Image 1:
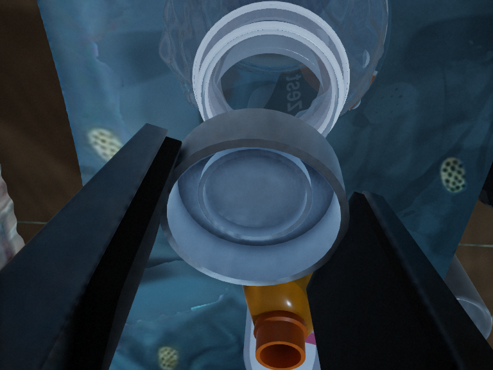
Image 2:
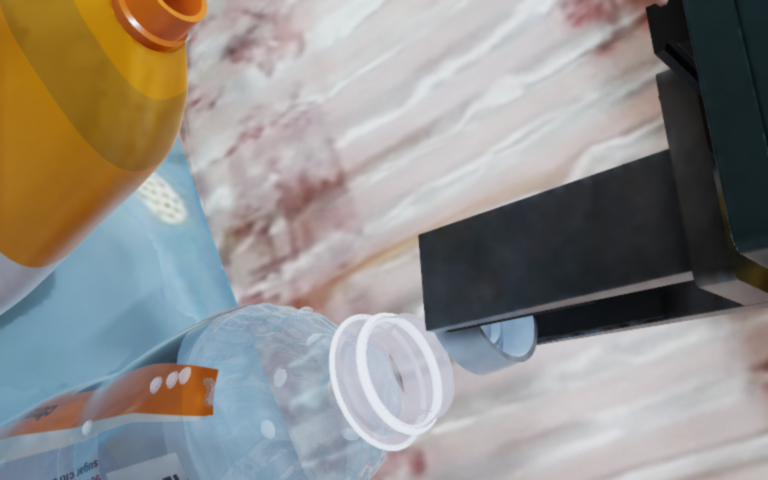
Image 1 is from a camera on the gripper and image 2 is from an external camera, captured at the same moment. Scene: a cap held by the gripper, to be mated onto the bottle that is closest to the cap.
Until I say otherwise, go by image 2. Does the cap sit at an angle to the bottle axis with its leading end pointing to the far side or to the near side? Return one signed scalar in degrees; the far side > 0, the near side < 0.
1

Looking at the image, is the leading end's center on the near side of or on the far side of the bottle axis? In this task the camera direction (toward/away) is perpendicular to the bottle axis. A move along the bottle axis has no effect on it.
far side

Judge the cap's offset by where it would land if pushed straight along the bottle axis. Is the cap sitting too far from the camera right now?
Yes

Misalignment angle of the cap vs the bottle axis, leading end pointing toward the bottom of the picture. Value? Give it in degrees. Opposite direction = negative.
0
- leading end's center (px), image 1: (255, 183)
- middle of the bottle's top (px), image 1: (268, 110)
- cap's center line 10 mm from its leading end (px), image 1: (253, 214)
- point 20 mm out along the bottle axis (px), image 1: (265, 156)
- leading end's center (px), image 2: (462, 314)
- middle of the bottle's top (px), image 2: (420, 364)
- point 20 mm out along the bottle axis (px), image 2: (479, 341)
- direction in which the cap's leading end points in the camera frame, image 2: [-0.73, 0.40, 0.55]
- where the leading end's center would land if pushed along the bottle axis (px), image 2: (412, 335)
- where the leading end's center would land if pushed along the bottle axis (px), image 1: (259, 141)

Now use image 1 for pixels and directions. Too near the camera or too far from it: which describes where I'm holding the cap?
Too far from it.

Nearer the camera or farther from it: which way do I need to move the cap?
Nearer the camera.
